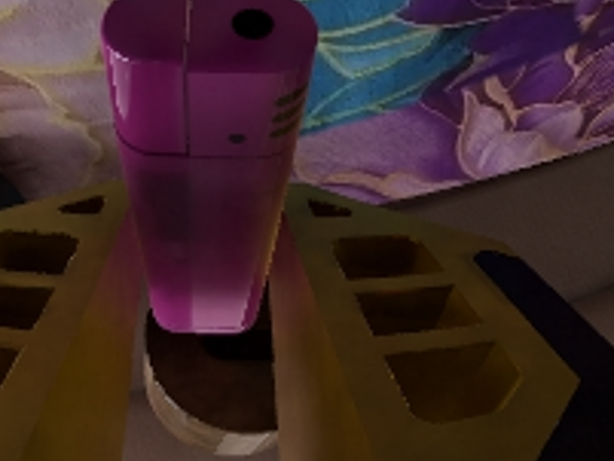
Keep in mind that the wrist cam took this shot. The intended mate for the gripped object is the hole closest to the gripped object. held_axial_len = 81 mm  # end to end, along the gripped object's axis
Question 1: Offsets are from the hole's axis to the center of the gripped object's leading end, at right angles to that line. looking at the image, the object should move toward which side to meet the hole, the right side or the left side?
the right side
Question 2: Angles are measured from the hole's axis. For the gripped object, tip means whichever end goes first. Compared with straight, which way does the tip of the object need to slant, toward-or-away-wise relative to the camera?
Toward the camera
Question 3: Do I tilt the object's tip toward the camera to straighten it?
Yes.
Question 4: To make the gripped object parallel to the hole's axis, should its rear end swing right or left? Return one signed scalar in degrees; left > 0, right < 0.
-3
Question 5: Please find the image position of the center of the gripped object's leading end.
(205, 309)
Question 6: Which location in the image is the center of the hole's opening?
(250, 335)
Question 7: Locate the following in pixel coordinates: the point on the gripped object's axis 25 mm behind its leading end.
(205, 262)
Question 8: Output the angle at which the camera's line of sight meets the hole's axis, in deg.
20°
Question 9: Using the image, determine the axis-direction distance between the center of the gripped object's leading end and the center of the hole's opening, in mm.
9.9 mm
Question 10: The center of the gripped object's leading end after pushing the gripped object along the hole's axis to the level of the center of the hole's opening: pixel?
(201, 325)
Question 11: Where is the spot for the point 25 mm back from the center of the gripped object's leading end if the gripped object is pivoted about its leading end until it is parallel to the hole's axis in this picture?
(216, 257)
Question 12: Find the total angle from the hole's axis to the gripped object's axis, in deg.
4°
